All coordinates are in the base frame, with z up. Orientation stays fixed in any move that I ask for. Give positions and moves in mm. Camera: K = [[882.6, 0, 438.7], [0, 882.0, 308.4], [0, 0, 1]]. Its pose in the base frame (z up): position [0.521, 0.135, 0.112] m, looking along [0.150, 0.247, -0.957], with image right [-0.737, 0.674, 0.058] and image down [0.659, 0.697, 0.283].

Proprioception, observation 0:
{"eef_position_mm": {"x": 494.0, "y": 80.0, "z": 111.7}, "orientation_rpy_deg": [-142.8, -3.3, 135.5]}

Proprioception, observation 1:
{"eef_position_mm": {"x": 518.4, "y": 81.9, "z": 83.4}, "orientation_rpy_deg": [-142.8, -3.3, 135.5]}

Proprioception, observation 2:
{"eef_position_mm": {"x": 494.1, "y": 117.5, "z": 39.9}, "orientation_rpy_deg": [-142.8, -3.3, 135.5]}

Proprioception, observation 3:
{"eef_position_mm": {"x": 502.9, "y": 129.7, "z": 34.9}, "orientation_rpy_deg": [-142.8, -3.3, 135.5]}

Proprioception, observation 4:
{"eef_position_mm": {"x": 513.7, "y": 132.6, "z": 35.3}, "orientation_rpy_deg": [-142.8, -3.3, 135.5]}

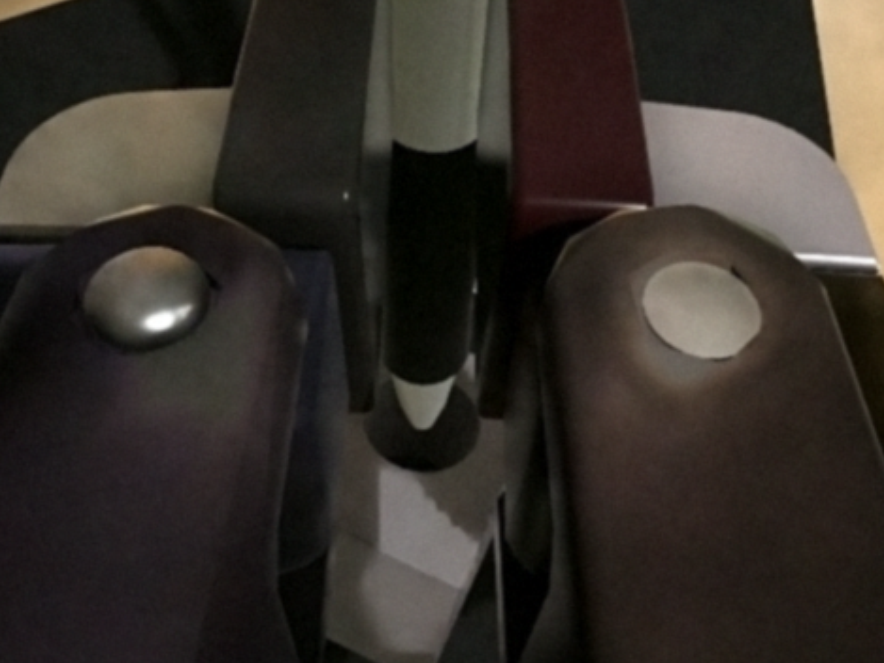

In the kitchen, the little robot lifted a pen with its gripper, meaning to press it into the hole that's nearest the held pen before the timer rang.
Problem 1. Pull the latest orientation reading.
[-142.8, -3.3, 135.5]
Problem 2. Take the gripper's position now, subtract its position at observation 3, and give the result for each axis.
{"x": 10.8, "y": 2.9, "z": 0.4}
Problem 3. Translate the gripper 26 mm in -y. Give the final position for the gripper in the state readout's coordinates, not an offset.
{"x": 513.7, "y": 106.6, "z": 35.3}
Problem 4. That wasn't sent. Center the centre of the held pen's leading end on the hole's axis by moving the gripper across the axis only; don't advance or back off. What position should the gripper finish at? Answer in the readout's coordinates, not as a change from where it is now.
{"x": 513.5, "y": 132.6, "z": 35.1}
